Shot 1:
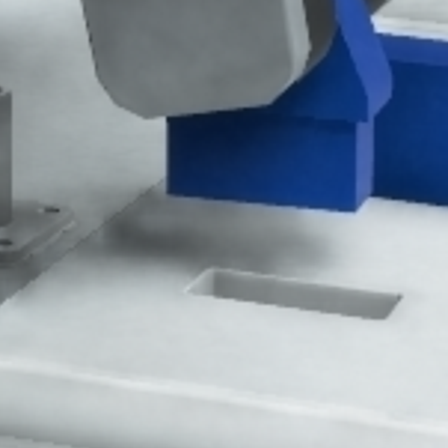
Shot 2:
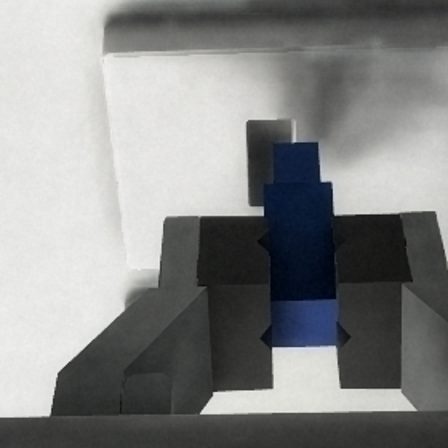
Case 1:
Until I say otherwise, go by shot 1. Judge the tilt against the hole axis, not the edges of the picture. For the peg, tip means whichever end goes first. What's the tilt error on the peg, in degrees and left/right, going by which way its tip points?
2° right

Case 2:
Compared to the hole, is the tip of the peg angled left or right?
Right.

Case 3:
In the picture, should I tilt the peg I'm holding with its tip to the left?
Yes

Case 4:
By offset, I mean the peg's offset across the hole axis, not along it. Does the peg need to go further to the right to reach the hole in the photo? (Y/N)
Y

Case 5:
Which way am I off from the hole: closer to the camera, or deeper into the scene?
Deeper into the scene.
